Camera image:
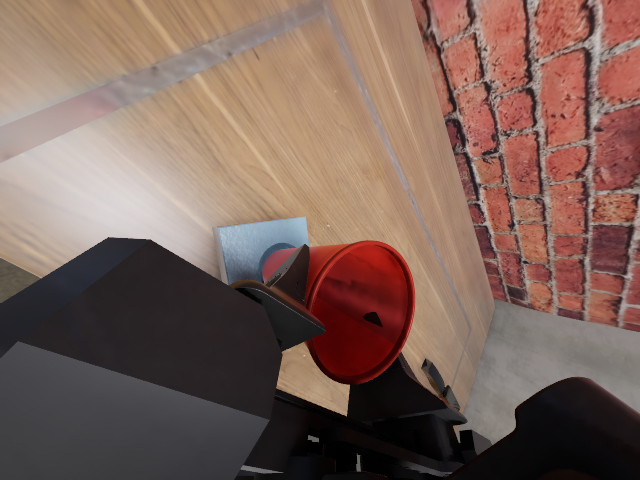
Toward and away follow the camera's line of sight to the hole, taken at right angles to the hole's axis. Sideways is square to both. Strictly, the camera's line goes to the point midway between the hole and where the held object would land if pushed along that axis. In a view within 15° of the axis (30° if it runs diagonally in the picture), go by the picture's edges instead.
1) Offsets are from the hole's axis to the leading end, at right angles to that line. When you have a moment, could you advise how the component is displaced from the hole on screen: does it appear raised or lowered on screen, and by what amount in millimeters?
Lowered, 4 mm
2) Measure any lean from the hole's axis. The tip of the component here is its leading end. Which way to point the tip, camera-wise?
Toward the camera.
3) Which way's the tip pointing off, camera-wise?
Away from the camera.
